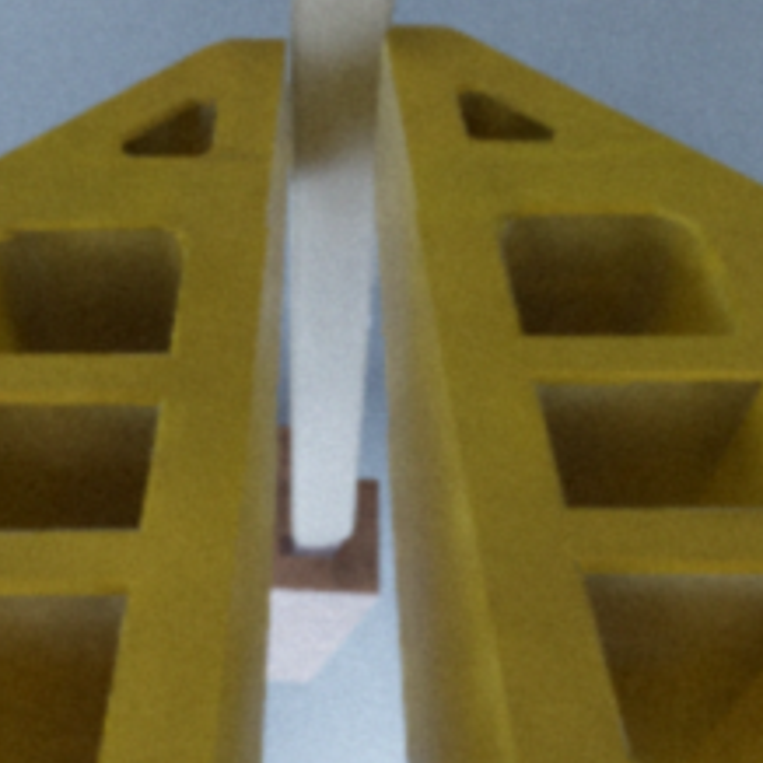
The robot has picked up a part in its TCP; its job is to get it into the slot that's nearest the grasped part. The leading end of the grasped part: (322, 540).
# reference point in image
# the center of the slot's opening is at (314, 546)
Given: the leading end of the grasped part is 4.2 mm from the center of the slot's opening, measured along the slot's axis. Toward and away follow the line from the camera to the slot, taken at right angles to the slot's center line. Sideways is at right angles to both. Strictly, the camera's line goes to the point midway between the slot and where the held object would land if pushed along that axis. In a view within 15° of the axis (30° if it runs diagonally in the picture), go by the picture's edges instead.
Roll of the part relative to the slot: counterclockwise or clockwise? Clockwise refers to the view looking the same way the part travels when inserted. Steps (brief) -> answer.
Across its leading end, its midline runs from (296, 544) to (348, 536)
Matched to the slot, that would run from (296, 540) to (348, 540)
So it's rolled about 9° counterclockwise
So: Counterclockwise
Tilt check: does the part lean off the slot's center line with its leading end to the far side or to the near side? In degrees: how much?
1° to the near side
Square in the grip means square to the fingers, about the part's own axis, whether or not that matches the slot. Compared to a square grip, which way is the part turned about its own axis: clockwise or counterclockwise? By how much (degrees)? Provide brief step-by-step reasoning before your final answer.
Across its leading end, its midline runs from (296, 544) to (348, 536)
Square in the fingers, that would run from (296, 540) to (348, 540)
So it's rolled about 9° counterclockwise
So: 9° counterclockwise
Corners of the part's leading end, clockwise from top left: (296, 538), (346, 530), (349, 542), (297, 550)
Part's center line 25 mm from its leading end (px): (326, 444)
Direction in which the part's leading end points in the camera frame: [-0.01, 0.63, 0.78]
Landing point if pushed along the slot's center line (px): (316, 550)
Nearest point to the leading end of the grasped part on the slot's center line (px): (320, 537)
